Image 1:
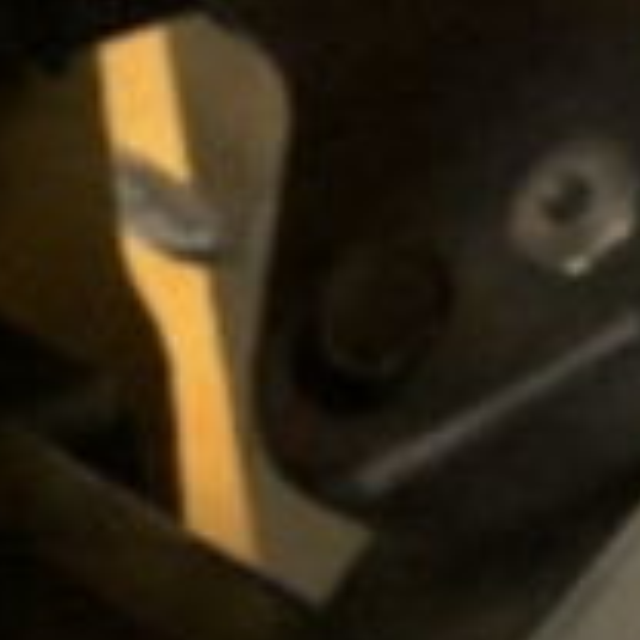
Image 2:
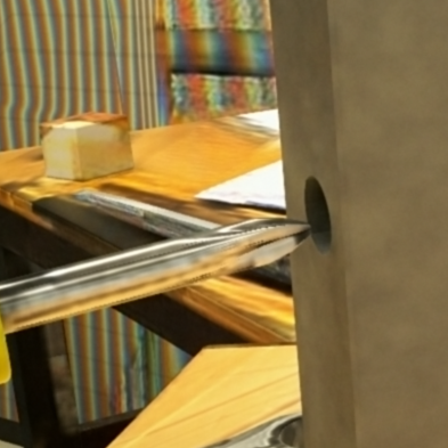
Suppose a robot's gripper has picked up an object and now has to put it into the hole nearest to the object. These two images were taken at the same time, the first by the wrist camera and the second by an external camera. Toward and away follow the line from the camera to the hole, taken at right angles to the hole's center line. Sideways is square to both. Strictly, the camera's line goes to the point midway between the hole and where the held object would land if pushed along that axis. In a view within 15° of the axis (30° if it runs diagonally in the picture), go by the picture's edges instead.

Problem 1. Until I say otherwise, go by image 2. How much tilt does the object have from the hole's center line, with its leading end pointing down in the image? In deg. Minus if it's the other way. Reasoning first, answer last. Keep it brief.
Leading end at (309, 228)
30 mm back along its center line: (58, 294)
If it were straight, that would be at (54, 276)
The difference has a component of 18.2 px down in the image
At about 8.88 px/mm, that's 18.2 / 8.88 = 2.0 mm
Its tail end leans asin(2.0 / 30) = 4° that way, so its leading end points up in the image
=> -4

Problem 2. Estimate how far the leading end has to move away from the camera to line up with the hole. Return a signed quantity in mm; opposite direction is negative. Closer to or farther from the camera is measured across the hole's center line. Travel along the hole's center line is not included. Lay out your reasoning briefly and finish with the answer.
Image 2: leading end at (309, 228), hole at (317, 215)
Image 1: leading end at (232, 256), hole at (293, 239)
Let g be the gap along the axis, d the offset away from image 2's camera, and s the offset downward in image 2
s ≈ 1.3 mm
In image 2 it looks 1.2 mm out along the axis: 0.96 g + 0.28 d = 1.2
In image 1 it looks 3.8 mm across the axis (down is positive): -0.95 d - 0.31 s = 3.8
Solving: g = 2.5 mm, d = -4.4 mm
=> +4.4

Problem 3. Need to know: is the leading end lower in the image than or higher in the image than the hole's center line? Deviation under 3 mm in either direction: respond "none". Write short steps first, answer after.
Leading end at (309, 228), hole at (317, 215)
Gap along the axis ≈ 2.6 mm
Pushed straight in, it lands at (329, 224)
Its miss has a component of 10.5 px down in the image
Scale that way ≈ 8.21 px/mm
Offset = 10.5 / 8.21 = 1.3 mm
=> none

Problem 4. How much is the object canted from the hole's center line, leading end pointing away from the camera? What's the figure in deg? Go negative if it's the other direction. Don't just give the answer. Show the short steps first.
Leading end at (309, 228)
30 mm back along its center line: (58, 294)
If it were straight, that would be at (54, 276)
The difference has a component of 0.9 px away from the camera
At about 1.19 px/mm, that's 0.9 / 1.19 = 0.8 mm
Its tail end leans asin(0.8 / 30) = 2° that way, so its leading end points toward the camera
=> -2
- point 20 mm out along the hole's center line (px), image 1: (143, 152)
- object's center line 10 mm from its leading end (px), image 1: (156, 208)
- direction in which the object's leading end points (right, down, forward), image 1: [0.61, 0.43, 0.66]
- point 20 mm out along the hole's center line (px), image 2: (156, 245)
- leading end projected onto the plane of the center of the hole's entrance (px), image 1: (251, 266)
